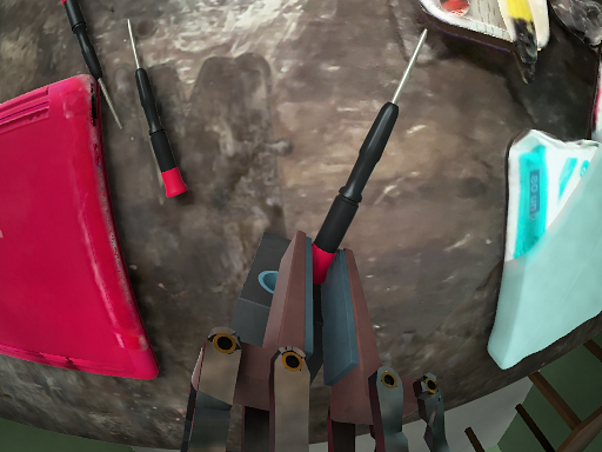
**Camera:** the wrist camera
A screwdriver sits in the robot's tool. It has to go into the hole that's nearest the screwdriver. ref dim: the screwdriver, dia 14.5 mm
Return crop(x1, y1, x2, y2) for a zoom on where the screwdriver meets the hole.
crop(200, 160, 400, 360)
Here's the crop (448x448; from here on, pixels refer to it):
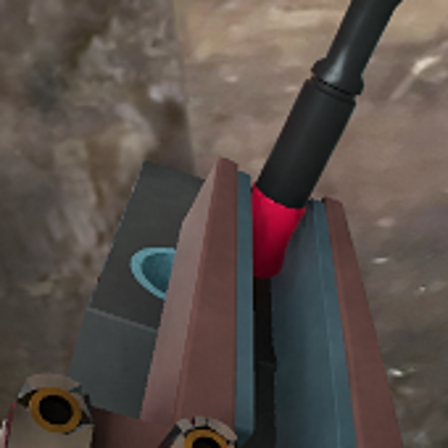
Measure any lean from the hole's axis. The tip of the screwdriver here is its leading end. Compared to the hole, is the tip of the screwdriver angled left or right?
Left.
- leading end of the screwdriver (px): x=248, y=258
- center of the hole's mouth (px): x=185, y=277
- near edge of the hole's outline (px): x=175, y=298
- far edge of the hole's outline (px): x=194, y=259
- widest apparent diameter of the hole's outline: 93 px
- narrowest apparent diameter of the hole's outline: 43 px
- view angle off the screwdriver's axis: 64.8°
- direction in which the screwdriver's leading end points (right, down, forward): [-0.40, 0.87, 0.30]
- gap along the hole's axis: 8.6 mm
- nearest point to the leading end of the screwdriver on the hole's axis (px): x=198, y=243
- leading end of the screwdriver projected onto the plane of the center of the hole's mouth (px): x=234, y=292
